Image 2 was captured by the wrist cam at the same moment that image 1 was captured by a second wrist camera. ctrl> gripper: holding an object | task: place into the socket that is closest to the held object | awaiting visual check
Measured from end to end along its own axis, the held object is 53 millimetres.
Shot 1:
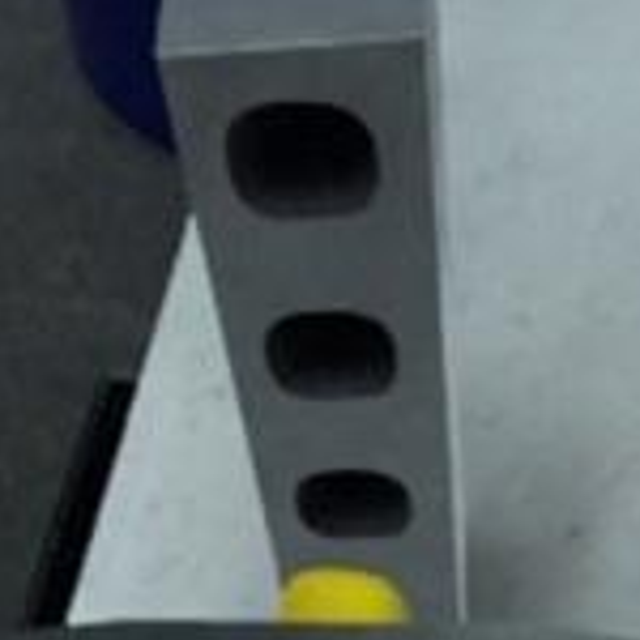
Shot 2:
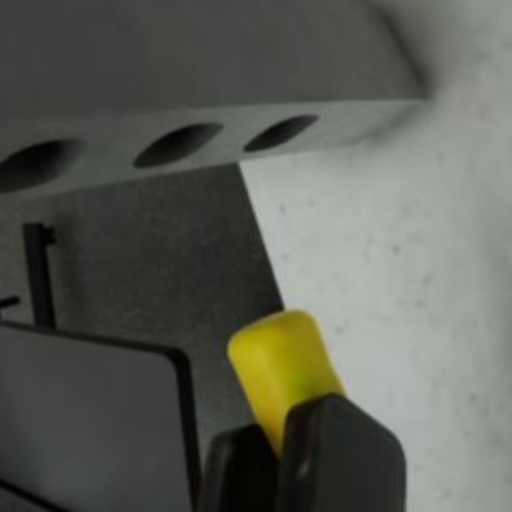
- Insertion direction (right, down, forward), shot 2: [-0.41, -0.91, 0.08]
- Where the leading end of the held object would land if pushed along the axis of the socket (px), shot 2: [180, 137]
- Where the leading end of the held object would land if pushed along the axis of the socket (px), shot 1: [357, 345]
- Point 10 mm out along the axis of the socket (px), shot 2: [202, 198]
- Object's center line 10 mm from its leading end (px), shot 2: [289, 378]
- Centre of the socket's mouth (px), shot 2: [178, 146]
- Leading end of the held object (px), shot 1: [348, 590]

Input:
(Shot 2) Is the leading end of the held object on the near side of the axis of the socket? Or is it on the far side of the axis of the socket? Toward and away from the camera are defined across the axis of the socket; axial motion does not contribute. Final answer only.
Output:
Near side
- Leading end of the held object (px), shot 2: [263, 319]
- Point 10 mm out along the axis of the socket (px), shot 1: [327, 430]

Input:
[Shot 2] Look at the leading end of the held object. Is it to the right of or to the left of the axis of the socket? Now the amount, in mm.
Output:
0.9 mm right

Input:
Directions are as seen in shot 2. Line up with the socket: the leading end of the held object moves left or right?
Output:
Left
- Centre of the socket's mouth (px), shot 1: [330, 358]
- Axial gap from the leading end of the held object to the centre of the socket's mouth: 32.0 mm

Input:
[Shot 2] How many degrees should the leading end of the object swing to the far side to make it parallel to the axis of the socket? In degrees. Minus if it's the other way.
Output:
5

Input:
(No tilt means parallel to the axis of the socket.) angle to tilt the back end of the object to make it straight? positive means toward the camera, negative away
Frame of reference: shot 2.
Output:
+5°
